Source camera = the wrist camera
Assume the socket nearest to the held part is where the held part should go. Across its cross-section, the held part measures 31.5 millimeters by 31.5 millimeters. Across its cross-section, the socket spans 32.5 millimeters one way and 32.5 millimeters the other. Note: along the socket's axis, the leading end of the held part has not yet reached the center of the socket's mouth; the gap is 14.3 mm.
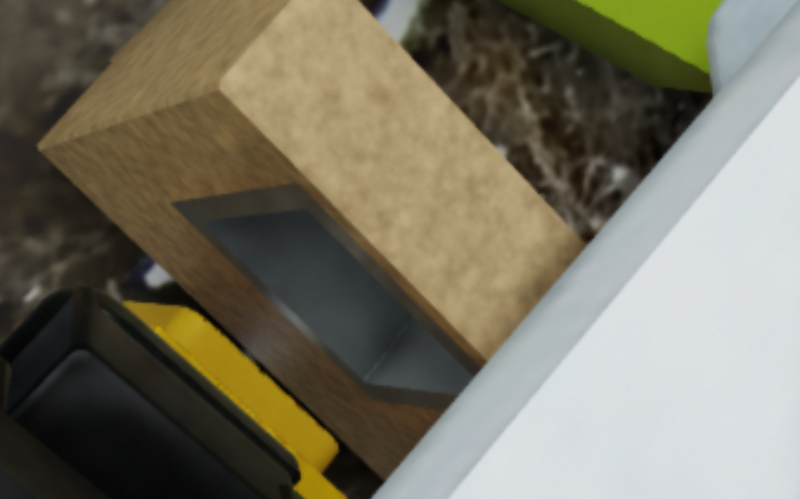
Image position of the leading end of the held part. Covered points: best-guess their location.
[228, 371]

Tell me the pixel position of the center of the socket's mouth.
[339, 305]

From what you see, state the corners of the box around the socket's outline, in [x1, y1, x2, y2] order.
[199, 208, 496, 400]

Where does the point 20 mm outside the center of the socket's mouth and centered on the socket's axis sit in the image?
[239, 430]

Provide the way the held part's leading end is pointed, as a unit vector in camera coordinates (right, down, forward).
[0.61, -0.74, 0.28]

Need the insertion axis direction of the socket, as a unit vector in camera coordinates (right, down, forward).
[0.62, -0.73, 0.29]

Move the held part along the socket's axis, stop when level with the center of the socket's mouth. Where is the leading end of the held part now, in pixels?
[298, 285]

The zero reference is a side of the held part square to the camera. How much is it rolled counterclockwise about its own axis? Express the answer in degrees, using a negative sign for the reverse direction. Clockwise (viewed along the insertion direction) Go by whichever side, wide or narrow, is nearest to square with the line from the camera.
-21

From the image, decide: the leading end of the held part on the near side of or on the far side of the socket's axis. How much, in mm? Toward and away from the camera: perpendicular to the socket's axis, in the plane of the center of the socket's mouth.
4 mm to the far side

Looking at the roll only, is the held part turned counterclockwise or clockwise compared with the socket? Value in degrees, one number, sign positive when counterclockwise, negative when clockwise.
-1
